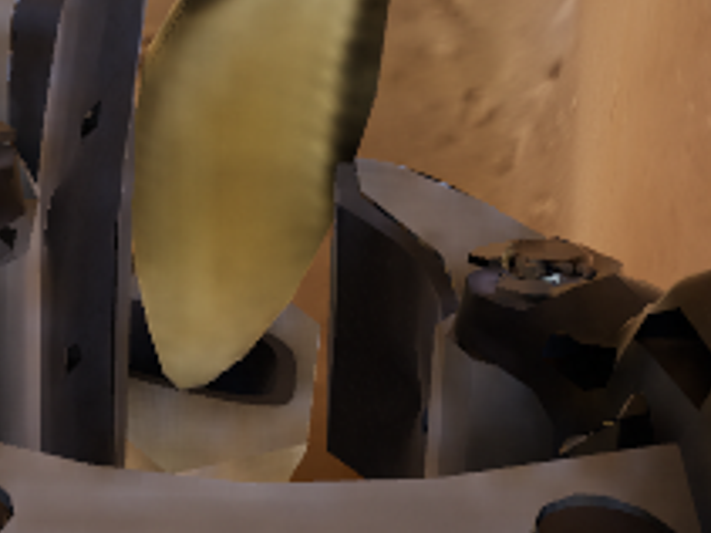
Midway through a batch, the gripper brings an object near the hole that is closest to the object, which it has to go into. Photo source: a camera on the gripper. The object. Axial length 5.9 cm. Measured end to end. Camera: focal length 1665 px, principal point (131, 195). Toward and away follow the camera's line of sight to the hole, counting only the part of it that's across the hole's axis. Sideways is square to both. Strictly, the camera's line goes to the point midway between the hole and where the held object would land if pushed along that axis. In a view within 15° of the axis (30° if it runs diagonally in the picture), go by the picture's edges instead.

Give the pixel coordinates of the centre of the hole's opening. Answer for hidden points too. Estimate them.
(191, 350)
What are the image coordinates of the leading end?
(184, 384)
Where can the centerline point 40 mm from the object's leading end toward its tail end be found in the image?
(275, 64)
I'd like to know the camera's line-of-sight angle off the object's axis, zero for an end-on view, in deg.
41°
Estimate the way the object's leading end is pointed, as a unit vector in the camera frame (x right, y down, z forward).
[-0.16, 0.71, 0.69]
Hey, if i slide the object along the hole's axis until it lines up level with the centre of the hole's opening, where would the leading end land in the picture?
(180, 393)
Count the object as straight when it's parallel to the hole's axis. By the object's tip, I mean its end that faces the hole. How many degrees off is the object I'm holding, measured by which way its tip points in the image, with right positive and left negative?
5°
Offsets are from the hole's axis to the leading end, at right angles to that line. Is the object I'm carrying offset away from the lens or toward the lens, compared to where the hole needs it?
It's offset toward the lens.
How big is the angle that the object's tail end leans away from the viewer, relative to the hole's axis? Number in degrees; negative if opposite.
5
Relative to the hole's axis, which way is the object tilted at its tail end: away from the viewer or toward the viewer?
away
